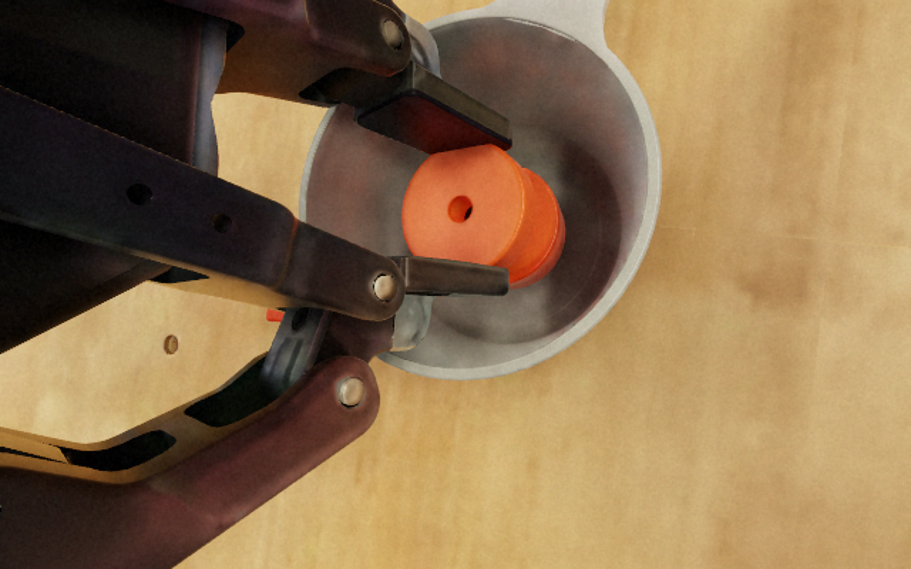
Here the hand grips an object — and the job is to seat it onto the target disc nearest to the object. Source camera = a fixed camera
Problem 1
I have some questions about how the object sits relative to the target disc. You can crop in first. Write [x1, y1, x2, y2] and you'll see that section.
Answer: [410, 120, 640, 350]
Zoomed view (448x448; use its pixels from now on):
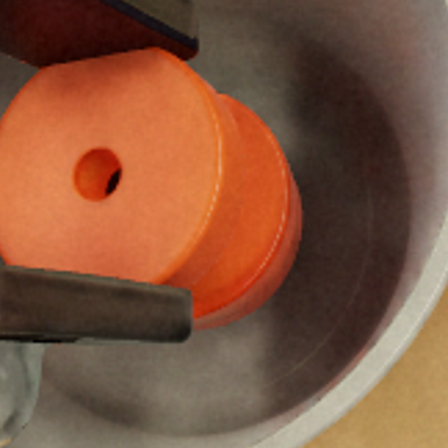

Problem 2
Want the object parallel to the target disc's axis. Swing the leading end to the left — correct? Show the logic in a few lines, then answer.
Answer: Leading end at (125, 188)
10 mm back along its center line: (93, 172)
If it were straight, that would be at (104, 170)
The difference has a component of 10.9 px to the left
At about 6.94 px/mm, that's 10.9 / 6.94 = 1.6 mm
Its tail end leans asin(1.6 / 10) = 9° that way, so its leading end points to the right
So: yes

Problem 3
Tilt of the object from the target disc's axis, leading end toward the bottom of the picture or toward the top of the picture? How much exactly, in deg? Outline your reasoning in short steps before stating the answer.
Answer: Leading end at (125, 188)
10 mm back along its center line: (93, 172)
If it were straight, that would be at (104, 170)
The difference has a component of 1.0 px toward the bottom of the picture
At about 7.12 px/mm, that's 1.0 / 7.12 = 0.1 mm
Its tail end leans asin(0.1 / 10) = 1° that way, so its leading end points toward the top of the picture
So: up, 1°

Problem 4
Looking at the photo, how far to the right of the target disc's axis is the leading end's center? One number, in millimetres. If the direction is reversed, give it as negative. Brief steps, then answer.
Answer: Leading end at (125, 188), target disc at (167, 201)
Gap along the axis ≈ 9.2 mm
Pushed straight on, it lands at (142, 202)
Its miss has a component of 25.3 px to the left
Scale that way ≈ 6.2 px/mm
Offset = 25.3 / 6.2 = 4.1 mm
So: -4.1

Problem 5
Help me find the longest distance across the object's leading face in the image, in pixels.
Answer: 258 px

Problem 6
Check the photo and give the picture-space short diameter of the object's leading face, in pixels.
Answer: 222 px

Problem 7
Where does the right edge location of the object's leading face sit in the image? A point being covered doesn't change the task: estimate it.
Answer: (248, 171)

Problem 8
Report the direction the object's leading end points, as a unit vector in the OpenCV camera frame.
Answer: [0.48, 0.08, 0.88]

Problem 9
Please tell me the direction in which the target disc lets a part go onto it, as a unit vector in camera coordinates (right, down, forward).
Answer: [0.33, 0.10, 0.94]

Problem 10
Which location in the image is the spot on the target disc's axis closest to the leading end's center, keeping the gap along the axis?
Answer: (152, 186)

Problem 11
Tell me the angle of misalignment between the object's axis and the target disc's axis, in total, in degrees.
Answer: 9°
